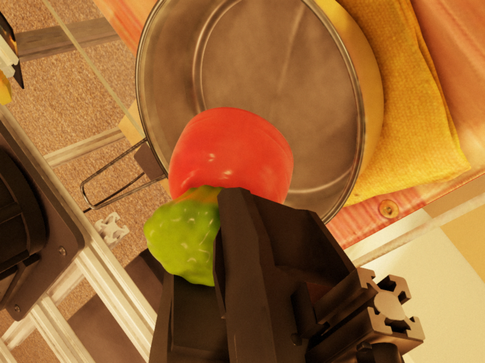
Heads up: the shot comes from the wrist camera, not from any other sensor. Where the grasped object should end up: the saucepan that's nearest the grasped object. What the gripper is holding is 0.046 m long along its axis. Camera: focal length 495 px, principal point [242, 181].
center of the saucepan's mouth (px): [235, 118]
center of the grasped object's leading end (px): [237, 154]
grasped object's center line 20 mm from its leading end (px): [222, 196]
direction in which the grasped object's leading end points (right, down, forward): [0.21, -0.66, 0.72]
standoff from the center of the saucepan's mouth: 11.0 mm
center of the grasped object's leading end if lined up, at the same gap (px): [215, 127]
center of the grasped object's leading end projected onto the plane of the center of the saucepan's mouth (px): [256, 143]
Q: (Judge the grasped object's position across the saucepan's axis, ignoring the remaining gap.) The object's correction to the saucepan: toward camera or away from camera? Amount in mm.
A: Away from camera, 3.0 mm.
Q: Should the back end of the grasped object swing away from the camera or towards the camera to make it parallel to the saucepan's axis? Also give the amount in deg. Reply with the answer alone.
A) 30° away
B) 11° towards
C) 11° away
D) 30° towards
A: C
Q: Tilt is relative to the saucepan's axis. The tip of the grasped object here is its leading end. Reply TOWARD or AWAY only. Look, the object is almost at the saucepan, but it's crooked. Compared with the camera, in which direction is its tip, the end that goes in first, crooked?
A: AWAY
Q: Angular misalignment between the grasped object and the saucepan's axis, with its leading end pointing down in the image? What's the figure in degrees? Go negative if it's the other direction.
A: -25
